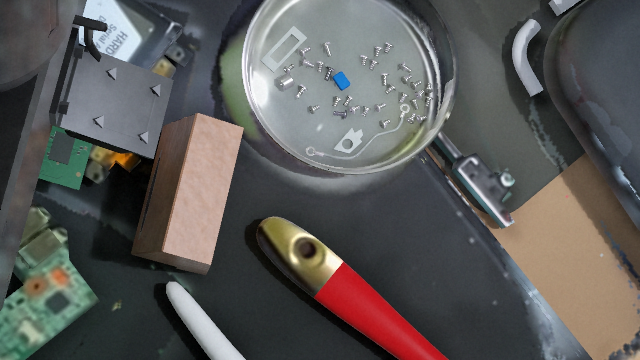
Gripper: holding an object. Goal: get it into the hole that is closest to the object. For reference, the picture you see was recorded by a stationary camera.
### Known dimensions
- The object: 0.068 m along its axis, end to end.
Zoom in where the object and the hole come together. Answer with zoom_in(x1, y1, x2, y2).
zoom_in(10, 50, 220, 260)
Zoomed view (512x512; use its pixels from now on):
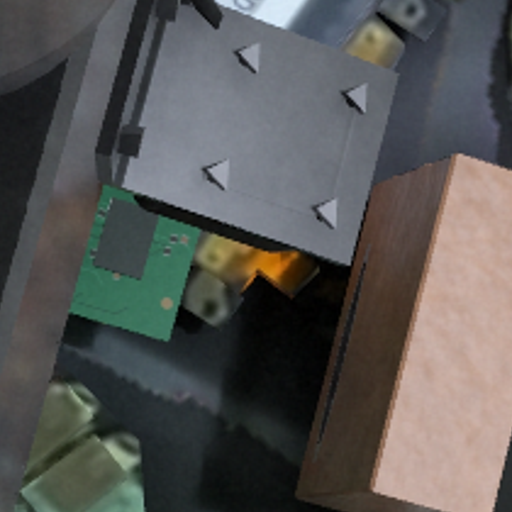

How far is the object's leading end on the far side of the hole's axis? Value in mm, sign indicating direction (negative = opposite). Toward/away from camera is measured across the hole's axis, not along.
6
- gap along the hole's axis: 27 mm

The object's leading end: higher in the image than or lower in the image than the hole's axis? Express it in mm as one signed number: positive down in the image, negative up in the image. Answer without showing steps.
-8

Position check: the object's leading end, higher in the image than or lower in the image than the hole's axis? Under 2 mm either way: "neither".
higher
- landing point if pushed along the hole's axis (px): (346, 300)
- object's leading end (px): (193, 253)
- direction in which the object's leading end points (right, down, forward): [0.91, 0.29, 0.31]

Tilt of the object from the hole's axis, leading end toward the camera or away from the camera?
toward

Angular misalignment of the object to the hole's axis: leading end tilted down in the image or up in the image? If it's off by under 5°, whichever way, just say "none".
none
